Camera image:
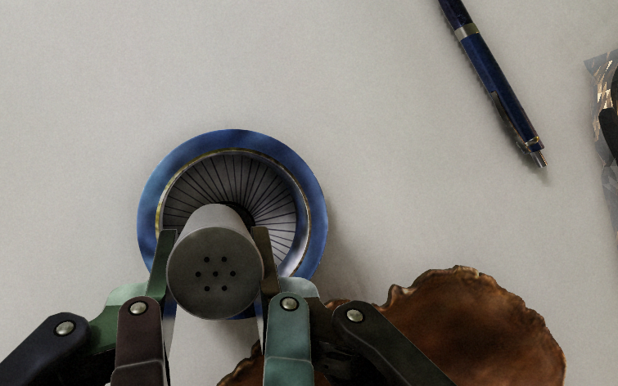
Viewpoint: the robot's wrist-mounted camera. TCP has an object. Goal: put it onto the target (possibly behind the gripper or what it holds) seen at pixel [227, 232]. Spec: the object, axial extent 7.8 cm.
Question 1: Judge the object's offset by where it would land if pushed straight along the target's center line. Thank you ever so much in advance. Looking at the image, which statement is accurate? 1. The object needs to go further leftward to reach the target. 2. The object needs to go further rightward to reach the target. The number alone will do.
2

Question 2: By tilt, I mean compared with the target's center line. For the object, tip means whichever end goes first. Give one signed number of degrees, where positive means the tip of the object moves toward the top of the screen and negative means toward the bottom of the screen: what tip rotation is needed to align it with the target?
-2

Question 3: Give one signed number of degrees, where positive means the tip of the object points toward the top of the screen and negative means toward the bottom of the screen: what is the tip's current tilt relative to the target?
2

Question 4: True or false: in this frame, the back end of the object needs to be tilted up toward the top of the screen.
True

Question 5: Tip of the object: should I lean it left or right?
Left.

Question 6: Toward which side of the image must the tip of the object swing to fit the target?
Left

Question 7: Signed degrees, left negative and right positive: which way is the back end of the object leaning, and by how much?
-3°
